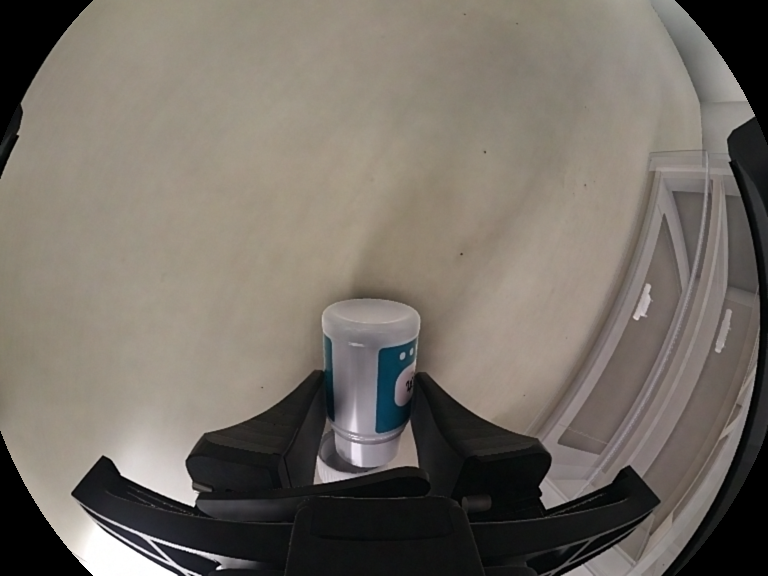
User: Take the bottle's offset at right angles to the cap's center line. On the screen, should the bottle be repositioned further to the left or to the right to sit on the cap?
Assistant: It should be repositioned further to the left.
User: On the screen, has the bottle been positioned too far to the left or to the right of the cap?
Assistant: It has been positioned too far to the right.
